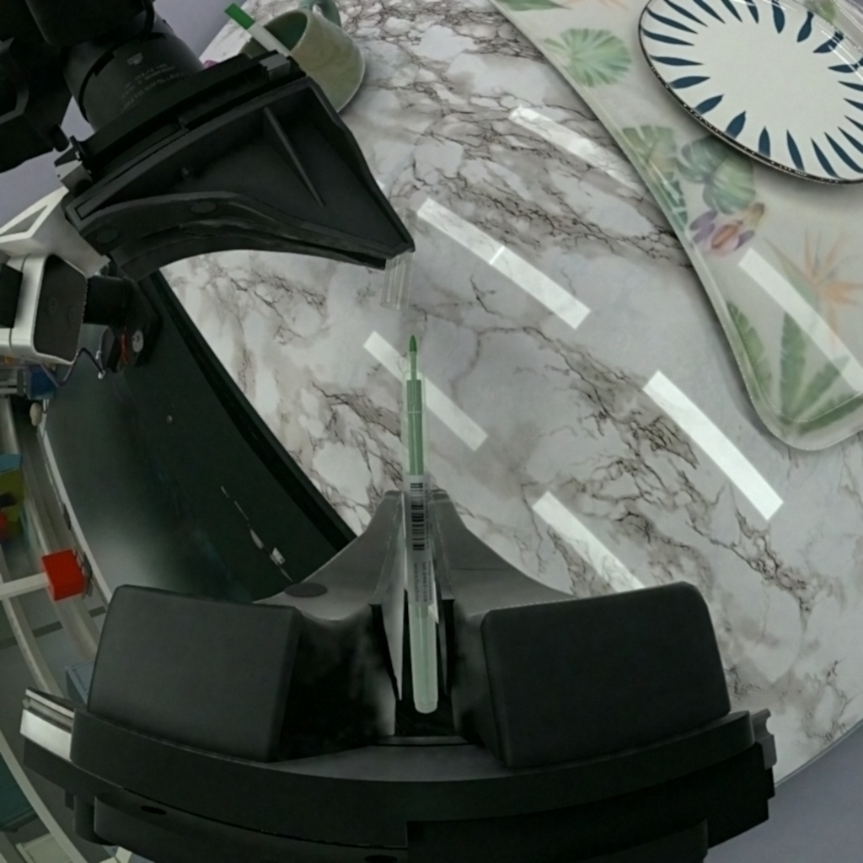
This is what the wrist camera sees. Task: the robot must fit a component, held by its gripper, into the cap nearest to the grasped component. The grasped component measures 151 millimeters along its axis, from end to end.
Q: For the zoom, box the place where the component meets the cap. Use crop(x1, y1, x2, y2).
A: crop(350, 280, 490, 420)
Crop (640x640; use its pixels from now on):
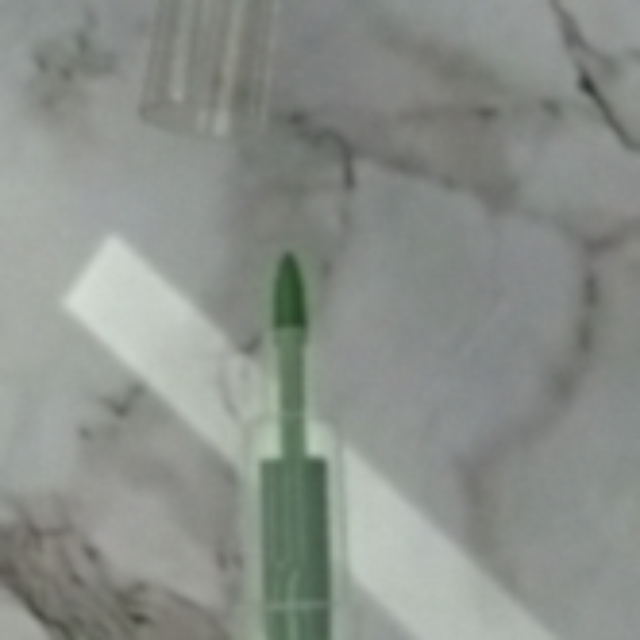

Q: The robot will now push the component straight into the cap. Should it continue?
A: Not yet. Swing the component's tail end 8° left and 3° to the near side, pivoting on its leading end. Shift the component 8.2 mm left and 10.0 mm to the far side. Then guide it straight in.
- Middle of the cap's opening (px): (199, 121)
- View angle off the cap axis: 74°
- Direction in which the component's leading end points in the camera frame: [-0.03, -1.00, -0.06]
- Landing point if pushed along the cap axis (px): (306, 96)
